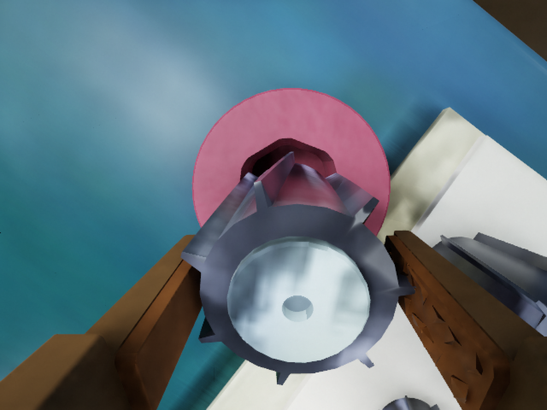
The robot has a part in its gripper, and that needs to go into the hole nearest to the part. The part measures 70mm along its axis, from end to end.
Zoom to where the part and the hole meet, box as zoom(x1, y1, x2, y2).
zoom(180, 90, 460, 370)
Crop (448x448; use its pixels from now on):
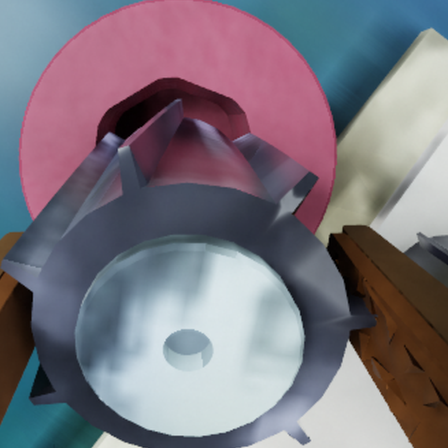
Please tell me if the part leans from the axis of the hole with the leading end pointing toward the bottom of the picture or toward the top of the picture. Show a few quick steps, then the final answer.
Leading end at (177, 185)
50 mm back along its center line: (182, 268)
If it were straight, that would be at (181, 234)
The difference has a component of 34.8 px toward the bottom of the picture
At about 5.76 px/mm, that's 34.8 / 5.76 = 6.0 mm
Its back end leans asin(6.0 / 50) = 7° that way, so its leading end points toward the top of the picture
So: Up
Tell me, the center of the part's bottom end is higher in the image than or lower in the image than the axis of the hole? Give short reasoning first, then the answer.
Leading end at (177, 185), hole at (173, 165)
Gap along the axis ≈ 2.5 mm
Pushed straight in, it lands at (177, 183)
Its miss has a component of 18.5 px toward the bottom of the picture
Scale that way ≈ 3.33 px/mm
Offset = 18.5 / 3.33 = 5.6 mm
So: Lower
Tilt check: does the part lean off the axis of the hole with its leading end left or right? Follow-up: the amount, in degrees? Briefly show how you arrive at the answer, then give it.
Leading end at (177, 185)
50 mm back along its center line: (182, 268)
If it were straight, that would be at (181, 234)
The difference has a component of 1.9 px right
At about 6.04 px/mm, that's 1.9 / 6.04 = 0.3 mm
Its back end leans asin(0.3 / 50) = 0° that way
So: 0°
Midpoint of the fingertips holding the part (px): (183, 265)
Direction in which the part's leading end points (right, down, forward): [0.05, -0.28, 0.96]
